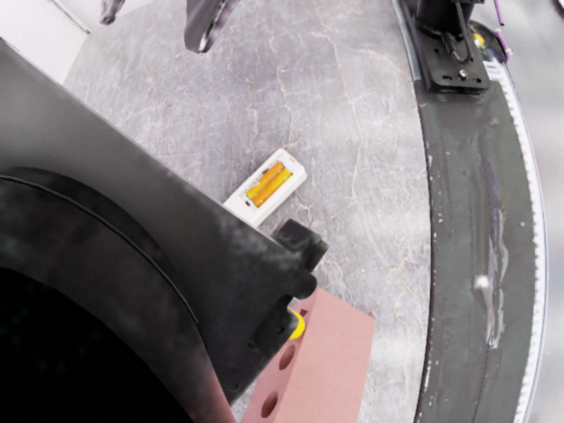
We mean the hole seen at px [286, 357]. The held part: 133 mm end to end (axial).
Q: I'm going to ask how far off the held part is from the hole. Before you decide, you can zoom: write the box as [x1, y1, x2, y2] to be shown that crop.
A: [230, 273, 380, 423]
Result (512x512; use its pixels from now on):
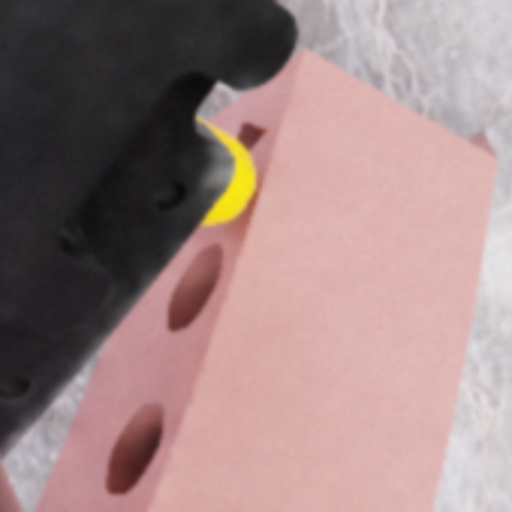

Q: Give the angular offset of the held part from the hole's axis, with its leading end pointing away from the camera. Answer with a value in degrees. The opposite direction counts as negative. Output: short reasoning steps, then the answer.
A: If it were straight, the held part would be seen about 70° from end-on
It's seen about 57° from end-on
Its back end leans 70 - 57 = 13° towards the camera, so its leading end points away from the camera
So: +13
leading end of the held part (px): (239, 195)
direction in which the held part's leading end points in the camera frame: [0.76, 0.59, 0.29]
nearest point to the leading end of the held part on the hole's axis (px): (187, 283)
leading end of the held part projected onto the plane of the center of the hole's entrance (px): (247, 199)
